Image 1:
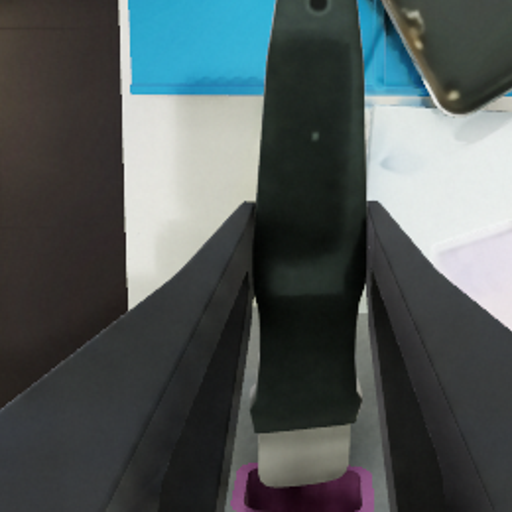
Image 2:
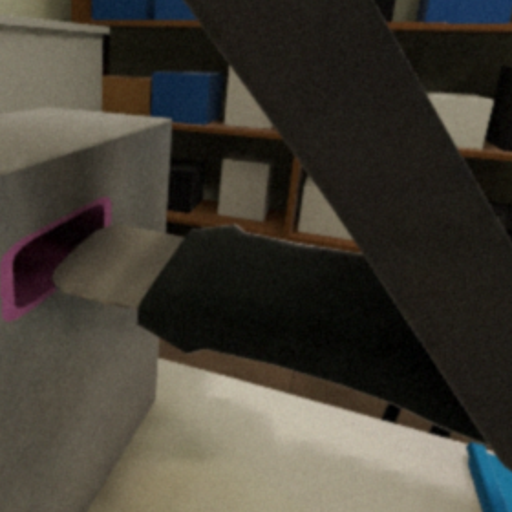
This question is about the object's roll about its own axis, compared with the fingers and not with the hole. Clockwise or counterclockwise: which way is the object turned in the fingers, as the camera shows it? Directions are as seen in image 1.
counterclockwise
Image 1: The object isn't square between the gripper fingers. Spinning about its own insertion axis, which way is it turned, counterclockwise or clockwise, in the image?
counterclockwise
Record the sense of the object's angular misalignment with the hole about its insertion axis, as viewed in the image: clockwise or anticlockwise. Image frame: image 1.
anticlockwise
